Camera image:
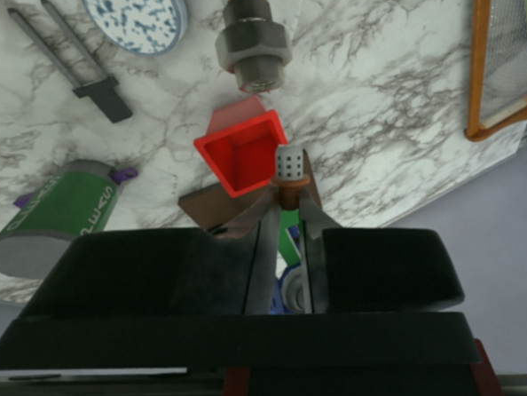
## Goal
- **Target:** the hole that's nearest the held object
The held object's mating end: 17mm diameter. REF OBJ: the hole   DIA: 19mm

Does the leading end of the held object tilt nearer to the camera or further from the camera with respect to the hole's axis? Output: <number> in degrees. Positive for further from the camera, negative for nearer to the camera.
-6
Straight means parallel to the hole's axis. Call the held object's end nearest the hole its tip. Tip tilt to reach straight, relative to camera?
6° away from the camera.
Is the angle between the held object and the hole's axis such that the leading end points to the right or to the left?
Right
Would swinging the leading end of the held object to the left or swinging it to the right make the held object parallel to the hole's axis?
Left
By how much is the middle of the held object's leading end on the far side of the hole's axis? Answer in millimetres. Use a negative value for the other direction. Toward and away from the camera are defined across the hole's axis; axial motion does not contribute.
6
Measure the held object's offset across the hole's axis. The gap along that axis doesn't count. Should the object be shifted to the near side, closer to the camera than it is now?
Yes
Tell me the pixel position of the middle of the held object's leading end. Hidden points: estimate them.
[289, 145]
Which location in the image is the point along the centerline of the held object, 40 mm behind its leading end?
[289, 205]
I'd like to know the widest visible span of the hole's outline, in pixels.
33 px
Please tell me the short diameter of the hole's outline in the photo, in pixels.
9 px
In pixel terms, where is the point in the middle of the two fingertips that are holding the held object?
[289, 184]
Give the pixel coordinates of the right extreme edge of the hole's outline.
[278, 84]
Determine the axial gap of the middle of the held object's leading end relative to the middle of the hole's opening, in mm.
36 mm
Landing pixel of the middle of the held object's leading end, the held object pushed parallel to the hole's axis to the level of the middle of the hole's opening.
[278, 87]
